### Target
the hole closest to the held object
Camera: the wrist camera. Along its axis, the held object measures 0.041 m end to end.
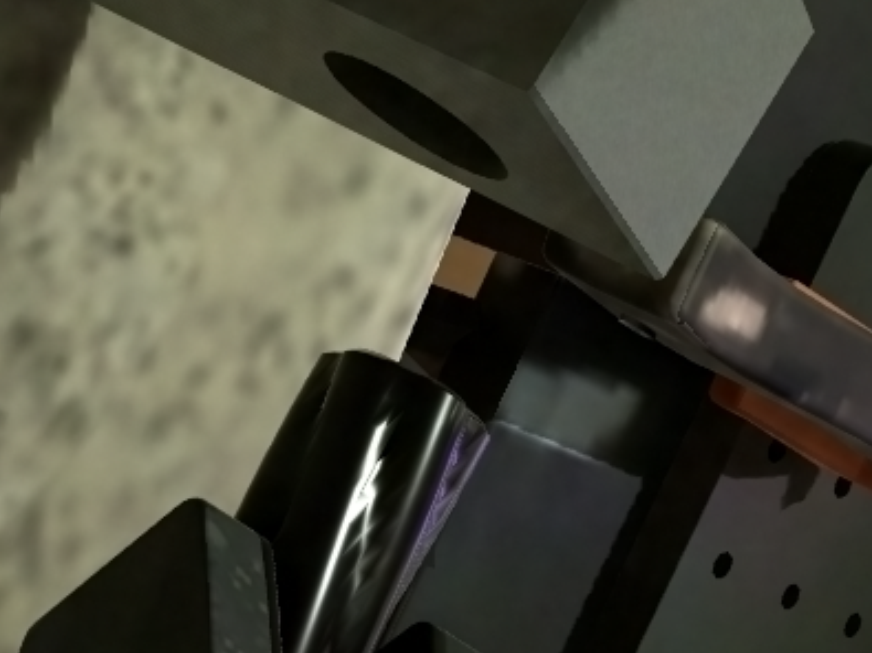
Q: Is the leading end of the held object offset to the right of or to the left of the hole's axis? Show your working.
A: Leading end at (409, 389), hole at (416, 117)
Gap along the axis ≈ 19.2 mm
Pushed straight in, it lands at (530, 196)
Its miss has a component of 138.1 px to the right
Scale that way ≈ 12.08 px/mm
Offset = 138.1 / 12.08 = 11.4 mm
Answer: Right
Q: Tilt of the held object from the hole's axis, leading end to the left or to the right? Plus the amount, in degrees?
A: Left, 3°
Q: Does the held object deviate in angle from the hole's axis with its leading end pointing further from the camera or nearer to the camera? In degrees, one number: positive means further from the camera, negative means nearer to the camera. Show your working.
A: If it were straight, the held object would be seen about 85° from end-on
It's seen about 75° from end-on
Its back end leans 85 - 75 = 10° nearer to the camera, so its leading end points further from the camera
Answer: 10
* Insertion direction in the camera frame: [0.52, -0.85, 0.13]
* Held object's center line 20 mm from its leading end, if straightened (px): (280, 596)
